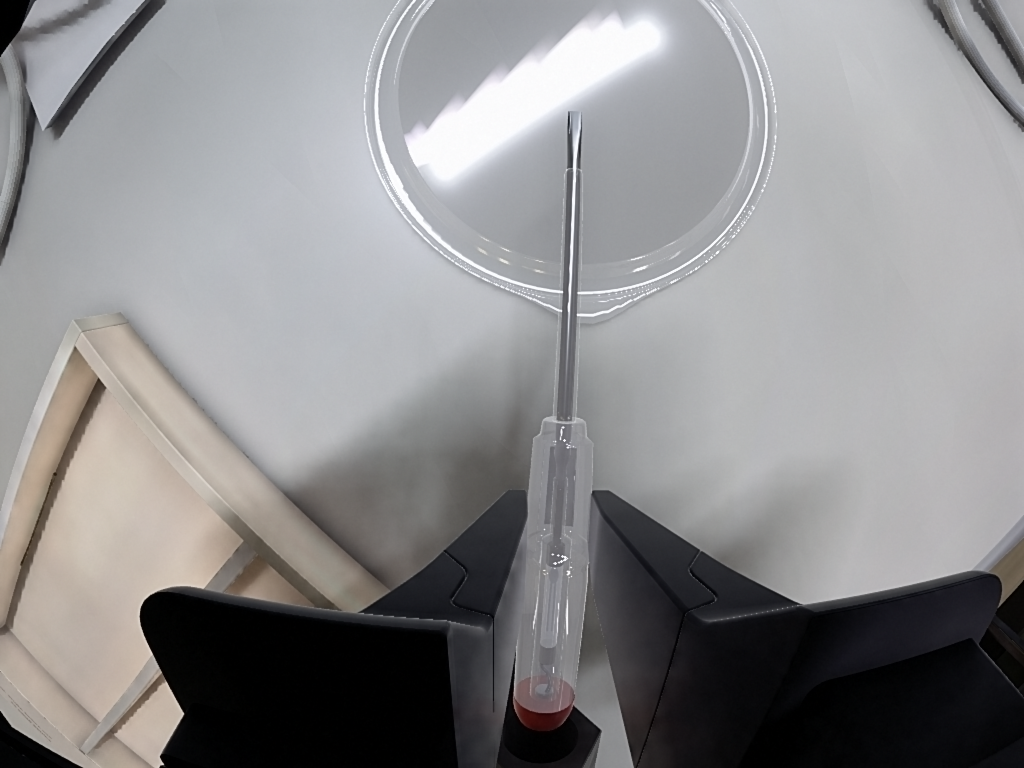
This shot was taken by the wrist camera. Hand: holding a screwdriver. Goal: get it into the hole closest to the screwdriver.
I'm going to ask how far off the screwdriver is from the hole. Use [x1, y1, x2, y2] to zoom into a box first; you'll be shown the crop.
[380, 498, 650, 768]
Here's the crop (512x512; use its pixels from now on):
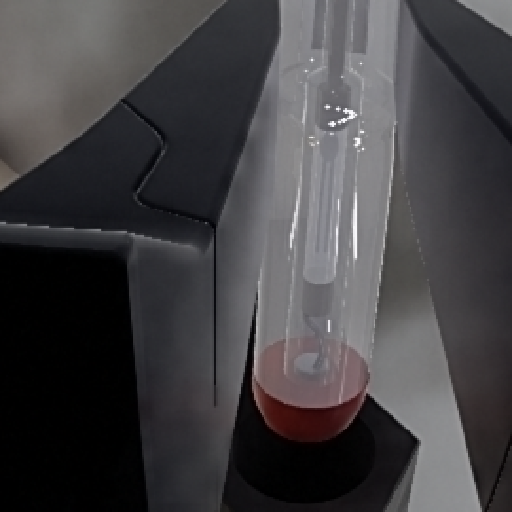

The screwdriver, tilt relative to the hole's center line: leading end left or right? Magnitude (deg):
left, 1 degree

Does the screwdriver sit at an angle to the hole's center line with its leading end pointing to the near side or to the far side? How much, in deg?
near side, 5 degrees
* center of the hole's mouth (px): (303, 448)
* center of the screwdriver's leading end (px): (306, 415)
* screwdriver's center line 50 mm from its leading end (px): (333, 94)
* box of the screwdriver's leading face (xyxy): [260, 386, 353, 447]
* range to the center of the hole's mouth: 14.7 cm
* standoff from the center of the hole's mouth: 7 mm
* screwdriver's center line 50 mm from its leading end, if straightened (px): (326, 114)
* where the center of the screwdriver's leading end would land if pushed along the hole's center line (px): (304, 446)
